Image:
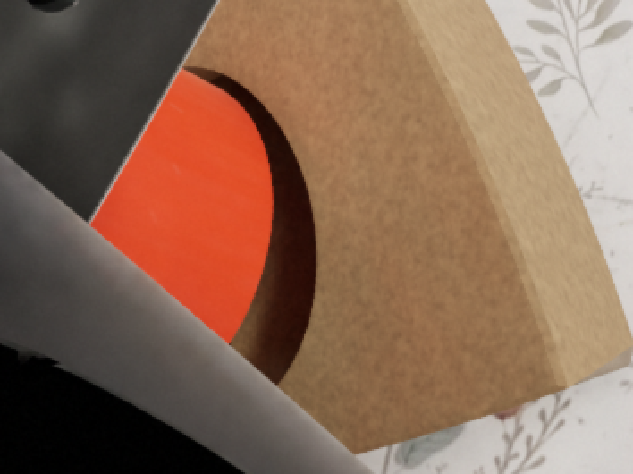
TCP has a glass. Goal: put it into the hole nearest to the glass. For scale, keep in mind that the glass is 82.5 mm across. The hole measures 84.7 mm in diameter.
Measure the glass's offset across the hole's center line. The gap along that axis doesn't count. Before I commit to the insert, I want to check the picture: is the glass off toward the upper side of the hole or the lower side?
It's off toward the upper side in the picture.

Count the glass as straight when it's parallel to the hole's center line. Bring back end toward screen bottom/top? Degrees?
Toward screen bottom, 22°

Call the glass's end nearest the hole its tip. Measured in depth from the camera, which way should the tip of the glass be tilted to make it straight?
Toward the camera
